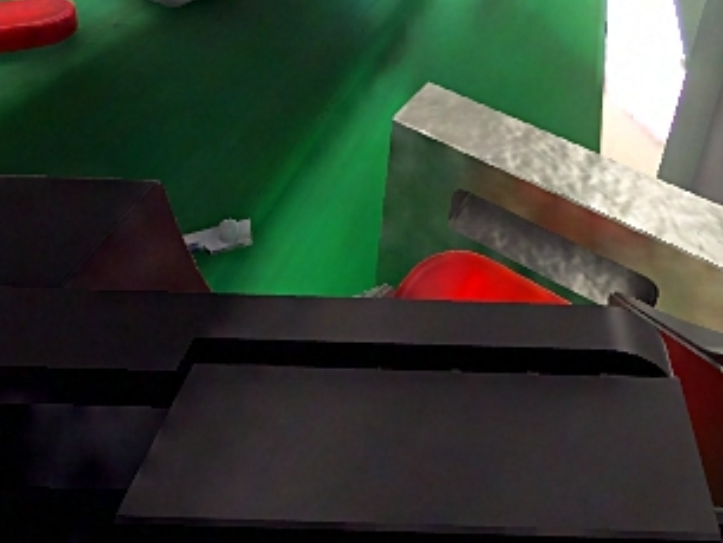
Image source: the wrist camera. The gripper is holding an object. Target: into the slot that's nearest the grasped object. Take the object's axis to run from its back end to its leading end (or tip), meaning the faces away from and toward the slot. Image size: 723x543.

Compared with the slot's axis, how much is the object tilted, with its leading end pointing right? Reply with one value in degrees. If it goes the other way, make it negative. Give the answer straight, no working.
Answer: 0
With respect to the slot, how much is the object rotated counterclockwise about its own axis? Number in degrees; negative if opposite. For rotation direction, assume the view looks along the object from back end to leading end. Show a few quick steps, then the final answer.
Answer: Across its leading end, its midline runs from x=467, y=255 to x=599, y=328
Matched to the slot, that would run from x=467, y=255 to x=599, y=328
So it's rolled about 0°
Final answer: 0
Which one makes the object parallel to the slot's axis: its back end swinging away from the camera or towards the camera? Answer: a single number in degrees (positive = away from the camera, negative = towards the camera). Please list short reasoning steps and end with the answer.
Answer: If it were straight, the object would be seen about 52° from end-on
It's seen about 64° from end-on
Its back end leans 64 - 52 = 12° away from the camera, so its leading end points towards the camera
Final answer: -12
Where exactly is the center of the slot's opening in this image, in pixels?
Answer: x=546, y=253
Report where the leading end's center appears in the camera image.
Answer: x=530, y=290
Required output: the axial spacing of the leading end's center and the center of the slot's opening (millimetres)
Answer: 12.5 mm
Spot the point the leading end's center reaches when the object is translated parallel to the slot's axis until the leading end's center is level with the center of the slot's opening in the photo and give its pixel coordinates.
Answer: x=547, y=252
